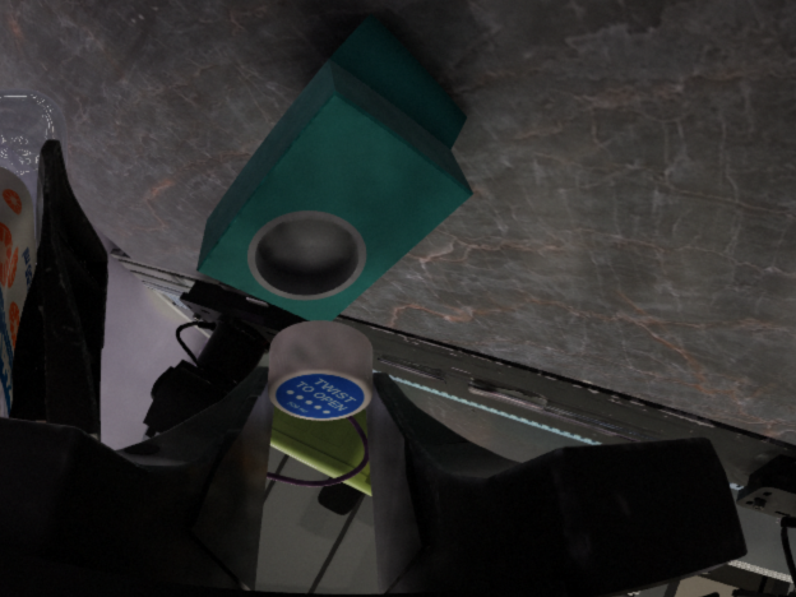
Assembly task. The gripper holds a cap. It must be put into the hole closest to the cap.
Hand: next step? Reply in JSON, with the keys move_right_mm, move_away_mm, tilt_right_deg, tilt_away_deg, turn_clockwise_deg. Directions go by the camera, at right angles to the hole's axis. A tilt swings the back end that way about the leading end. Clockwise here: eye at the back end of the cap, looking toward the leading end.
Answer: {"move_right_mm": -2.8, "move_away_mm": -10.9, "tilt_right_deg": 4, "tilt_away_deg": -2, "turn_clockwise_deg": 0}
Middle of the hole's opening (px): (307,259)
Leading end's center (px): (321,352)
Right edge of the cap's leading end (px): (372,352)
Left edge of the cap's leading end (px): (270,352)
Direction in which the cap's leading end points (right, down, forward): [0.00, -0.80, 0.60]
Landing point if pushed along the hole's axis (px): (316,282)
